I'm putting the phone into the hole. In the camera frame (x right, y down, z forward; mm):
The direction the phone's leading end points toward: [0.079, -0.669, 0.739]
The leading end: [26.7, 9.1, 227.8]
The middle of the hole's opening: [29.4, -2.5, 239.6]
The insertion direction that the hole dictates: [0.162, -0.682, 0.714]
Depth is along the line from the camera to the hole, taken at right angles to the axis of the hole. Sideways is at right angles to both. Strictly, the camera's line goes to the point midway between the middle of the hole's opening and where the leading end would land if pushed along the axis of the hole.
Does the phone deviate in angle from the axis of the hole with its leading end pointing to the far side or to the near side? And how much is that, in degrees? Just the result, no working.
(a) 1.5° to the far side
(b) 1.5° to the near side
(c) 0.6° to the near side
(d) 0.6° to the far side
a
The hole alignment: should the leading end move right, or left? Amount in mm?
0.0 mm
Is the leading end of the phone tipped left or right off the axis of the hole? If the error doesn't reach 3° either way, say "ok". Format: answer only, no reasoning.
left
